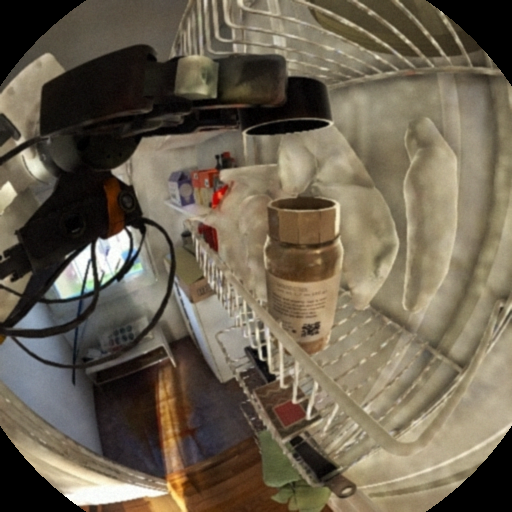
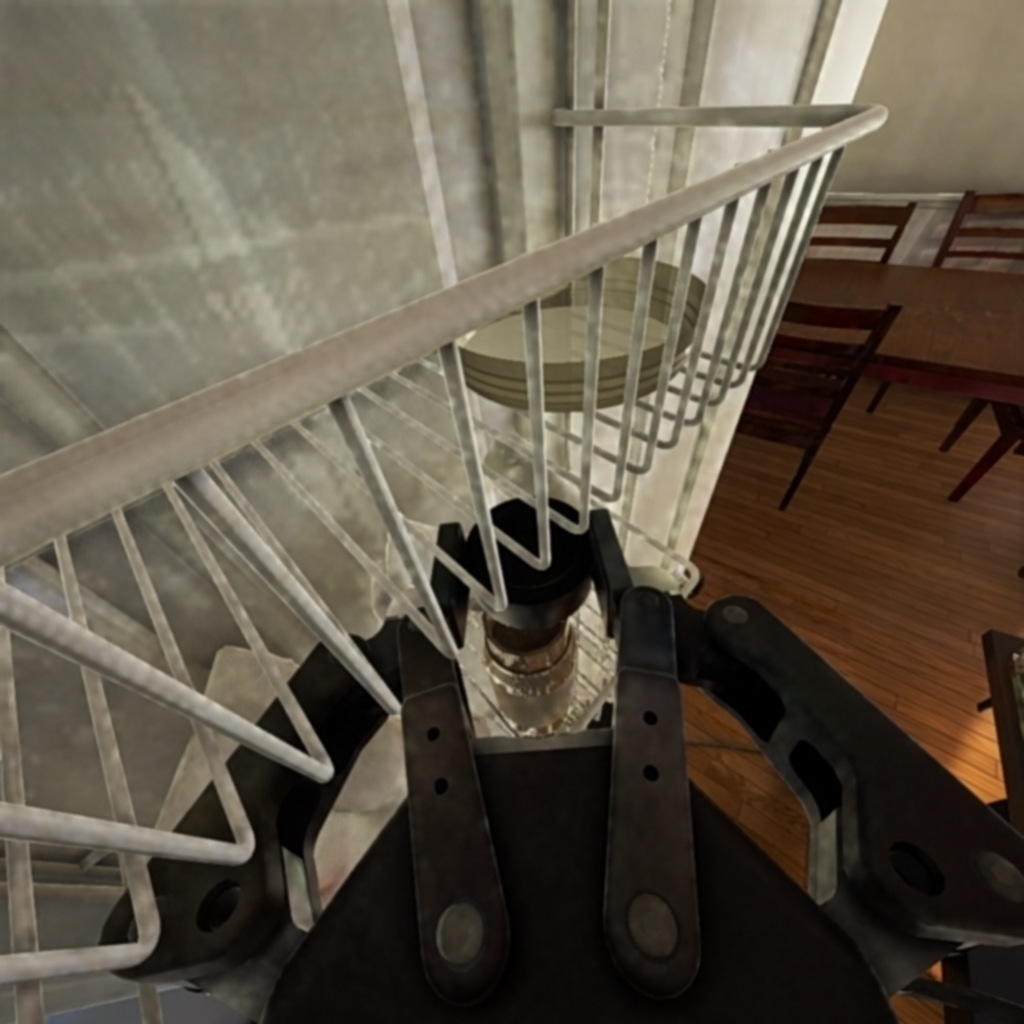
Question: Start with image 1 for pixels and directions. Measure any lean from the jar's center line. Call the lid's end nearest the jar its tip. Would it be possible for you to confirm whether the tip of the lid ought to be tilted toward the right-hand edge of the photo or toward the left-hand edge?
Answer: It ought to be tilted toward the left-hand edge.
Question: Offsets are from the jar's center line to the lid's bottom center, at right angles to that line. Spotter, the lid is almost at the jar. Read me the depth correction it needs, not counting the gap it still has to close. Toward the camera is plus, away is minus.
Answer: -5.1 mm
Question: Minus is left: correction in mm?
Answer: 6.0 mm
